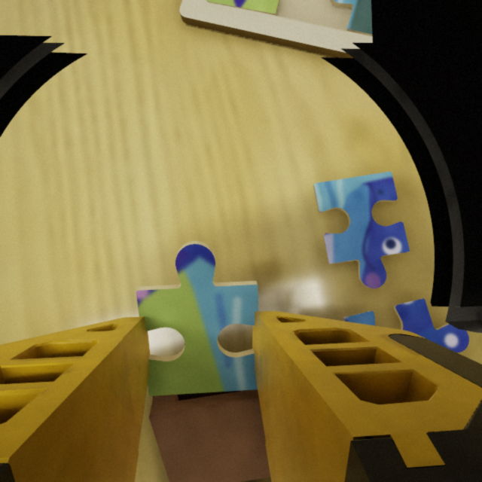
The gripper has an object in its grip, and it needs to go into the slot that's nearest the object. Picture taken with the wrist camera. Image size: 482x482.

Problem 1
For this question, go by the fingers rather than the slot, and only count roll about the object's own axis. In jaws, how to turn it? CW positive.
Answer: -2°
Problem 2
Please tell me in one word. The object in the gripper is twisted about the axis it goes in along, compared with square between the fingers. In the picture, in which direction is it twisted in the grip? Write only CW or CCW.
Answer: CW
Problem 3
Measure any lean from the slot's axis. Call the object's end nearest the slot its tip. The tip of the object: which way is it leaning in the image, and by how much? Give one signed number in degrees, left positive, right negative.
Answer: 7°
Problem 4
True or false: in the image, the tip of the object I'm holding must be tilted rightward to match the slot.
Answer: True
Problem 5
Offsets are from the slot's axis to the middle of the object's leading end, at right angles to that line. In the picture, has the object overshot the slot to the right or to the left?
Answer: It has overshot to the left.
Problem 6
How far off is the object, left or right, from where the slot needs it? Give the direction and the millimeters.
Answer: 6.4 mm left
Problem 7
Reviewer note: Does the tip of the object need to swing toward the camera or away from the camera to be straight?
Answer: The tip needs to swing 3° away from the camera.
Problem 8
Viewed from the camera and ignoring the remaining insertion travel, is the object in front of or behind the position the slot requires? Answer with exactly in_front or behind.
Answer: in_front
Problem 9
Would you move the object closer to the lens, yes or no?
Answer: No
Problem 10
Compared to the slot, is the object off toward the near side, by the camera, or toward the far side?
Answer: Toward the near side, 3.9 mm.
